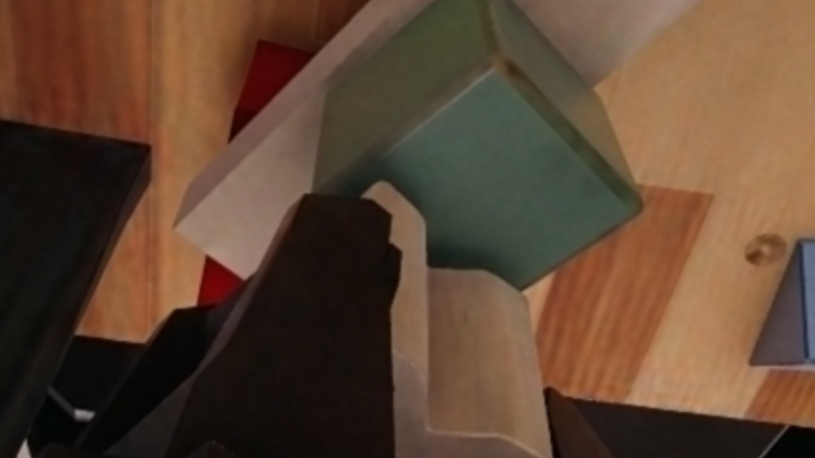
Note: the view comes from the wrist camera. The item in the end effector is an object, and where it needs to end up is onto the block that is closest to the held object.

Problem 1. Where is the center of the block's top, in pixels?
(477, 209)
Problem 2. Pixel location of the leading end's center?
(383, 296)
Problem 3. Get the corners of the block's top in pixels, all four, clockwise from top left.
(303, 205), (498, 49), (651, 213), (460, 338)
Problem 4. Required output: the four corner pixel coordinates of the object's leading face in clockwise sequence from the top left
(238, 293), (384, 174), (531, 299), (382, 398)
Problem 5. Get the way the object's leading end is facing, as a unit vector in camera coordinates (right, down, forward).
[0.05, -0.56, 0.83]
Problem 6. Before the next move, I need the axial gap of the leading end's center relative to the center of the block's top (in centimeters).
0.66 cm
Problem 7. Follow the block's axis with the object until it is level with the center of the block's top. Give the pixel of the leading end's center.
(384, 262)
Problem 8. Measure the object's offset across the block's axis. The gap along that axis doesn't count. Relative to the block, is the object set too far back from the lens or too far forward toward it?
Too far back from the lens, 7.3 mm.
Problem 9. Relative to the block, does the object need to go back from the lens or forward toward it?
Forward toward the lens, 7.3 mm.
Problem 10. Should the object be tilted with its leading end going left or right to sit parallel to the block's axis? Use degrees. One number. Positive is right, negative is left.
-1
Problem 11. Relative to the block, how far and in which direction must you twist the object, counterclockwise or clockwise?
Twist it 2° clockwise.
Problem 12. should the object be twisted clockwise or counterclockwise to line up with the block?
clockwise
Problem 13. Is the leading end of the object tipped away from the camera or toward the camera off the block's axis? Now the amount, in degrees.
toward, 1°
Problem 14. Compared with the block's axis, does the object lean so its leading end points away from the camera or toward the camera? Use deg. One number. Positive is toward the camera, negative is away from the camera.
1
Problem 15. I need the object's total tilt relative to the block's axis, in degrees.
1°
